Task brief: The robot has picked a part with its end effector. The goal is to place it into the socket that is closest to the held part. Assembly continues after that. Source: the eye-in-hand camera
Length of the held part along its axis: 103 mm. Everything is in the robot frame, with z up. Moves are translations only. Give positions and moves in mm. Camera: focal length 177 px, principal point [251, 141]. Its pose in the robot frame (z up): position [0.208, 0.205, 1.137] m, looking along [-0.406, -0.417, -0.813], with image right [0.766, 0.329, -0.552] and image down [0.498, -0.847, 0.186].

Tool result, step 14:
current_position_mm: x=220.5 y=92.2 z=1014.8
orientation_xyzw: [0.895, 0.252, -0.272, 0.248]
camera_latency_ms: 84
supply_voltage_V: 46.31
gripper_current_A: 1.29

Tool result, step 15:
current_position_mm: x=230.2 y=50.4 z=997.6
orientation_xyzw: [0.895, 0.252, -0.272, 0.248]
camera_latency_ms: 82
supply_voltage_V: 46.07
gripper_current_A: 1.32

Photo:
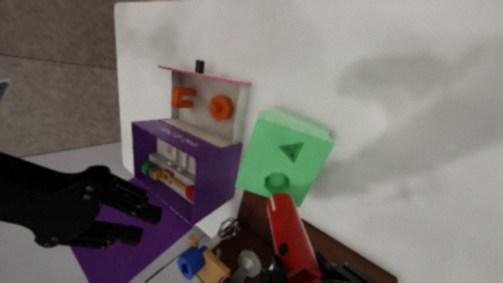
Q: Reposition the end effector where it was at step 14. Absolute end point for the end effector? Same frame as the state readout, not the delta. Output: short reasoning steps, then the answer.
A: Now at x=230.2 y=50.4 z=997.6
Move by x=-9.7 y=41.8 z=17.2
x: 230.2 - 9.7 = 220.5
y: 50.4 + 41.8 = 92.2
z: 997.6 + 17.2 = 1014.8
=> x=220.5 y=92.2 z=1014.8
